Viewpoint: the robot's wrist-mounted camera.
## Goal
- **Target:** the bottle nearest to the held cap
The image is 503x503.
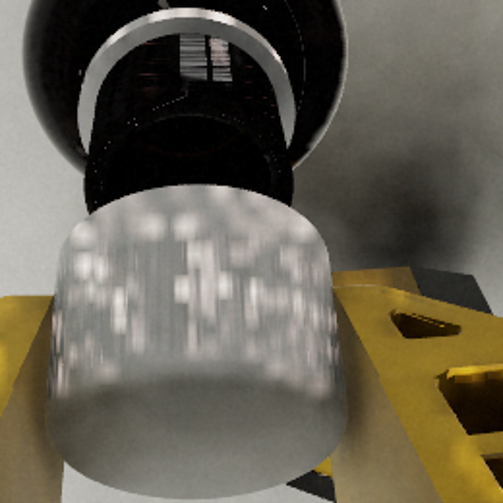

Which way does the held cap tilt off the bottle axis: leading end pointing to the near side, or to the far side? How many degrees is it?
near side, 17.9°

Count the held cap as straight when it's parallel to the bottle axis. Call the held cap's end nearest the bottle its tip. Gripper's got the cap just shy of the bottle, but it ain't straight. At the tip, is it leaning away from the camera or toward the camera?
Toward

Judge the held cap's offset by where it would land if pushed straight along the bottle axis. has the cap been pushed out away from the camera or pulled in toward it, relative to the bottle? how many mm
pushed out away from the camera, 2.8 mm

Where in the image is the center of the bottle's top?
[188, 190]

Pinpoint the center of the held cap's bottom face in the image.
[192, 273]

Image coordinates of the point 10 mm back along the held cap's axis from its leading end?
[194, 356]

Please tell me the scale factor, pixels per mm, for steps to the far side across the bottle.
7.8

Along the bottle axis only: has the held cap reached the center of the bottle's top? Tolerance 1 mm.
no

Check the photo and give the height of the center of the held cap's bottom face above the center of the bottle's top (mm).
12.1 mm

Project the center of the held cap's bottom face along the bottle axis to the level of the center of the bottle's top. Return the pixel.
[191, 211]
